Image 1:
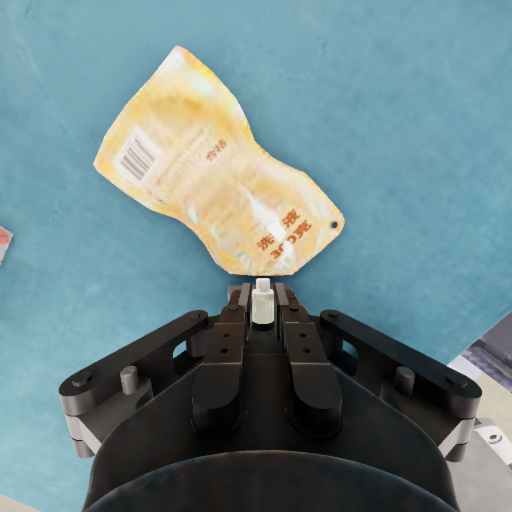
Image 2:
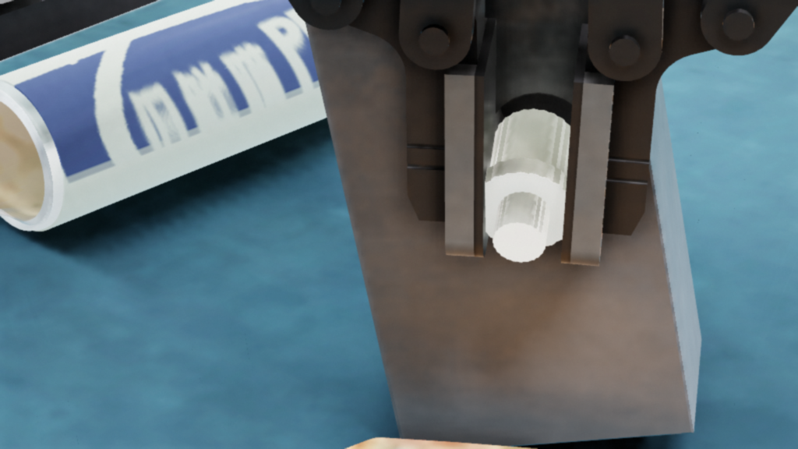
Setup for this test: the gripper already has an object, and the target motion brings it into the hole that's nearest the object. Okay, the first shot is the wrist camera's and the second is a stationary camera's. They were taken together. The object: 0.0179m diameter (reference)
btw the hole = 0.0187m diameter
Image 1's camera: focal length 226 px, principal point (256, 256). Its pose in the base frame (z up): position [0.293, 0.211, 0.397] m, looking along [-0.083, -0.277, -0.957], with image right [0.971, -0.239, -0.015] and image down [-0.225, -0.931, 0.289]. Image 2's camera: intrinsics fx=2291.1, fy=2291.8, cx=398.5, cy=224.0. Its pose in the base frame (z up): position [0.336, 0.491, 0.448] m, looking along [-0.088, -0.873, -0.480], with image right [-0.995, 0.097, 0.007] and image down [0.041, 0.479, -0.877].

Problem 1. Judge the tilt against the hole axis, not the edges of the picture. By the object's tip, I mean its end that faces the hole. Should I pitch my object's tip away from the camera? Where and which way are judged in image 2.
Yes.
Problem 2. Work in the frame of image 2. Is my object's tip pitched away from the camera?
No.
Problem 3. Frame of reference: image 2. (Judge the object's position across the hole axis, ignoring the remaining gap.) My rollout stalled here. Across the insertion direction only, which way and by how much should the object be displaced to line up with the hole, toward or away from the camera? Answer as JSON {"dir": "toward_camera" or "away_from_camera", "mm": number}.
{"dir": "away_from_camera", "mm": 1.9}
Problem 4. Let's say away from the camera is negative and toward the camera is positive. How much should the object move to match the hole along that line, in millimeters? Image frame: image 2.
-1.9 mm
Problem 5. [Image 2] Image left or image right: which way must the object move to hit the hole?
Image right
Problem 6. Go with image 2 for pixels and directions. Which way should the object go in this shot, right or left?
It should go right.
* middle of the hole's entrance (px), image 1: (262, 323)
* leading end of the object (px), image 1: (262, 320)
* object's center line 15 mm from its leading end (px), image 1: (263, 298)
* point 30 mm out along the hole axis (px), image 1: (263, 283)
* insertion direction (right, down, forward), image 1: [-0.01, 0.96, 0.29]
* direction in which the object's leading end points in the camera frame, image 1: [-0.01, 1.00, 0.06]
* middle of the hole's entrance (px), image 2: (539, 140)
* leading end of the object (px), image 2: (536, 138)
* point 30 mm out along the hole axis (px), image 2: (521, 218)
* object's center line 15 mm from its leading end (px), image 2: (527, 193)
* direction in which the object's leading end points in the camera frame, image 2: [0.15, -0.66, 0.73]
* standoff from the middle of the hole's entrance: 3.7 mm
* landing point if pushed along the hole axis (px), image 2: (538, 129)
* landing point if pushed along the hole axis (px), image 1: (262, 325)
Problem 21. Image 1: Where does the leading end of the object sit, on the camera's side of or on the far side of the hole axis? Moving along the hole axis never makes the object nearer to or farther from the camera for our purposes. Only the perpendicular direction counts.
camera's side
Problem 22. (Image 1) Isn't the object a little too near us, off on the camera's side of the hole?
Yes
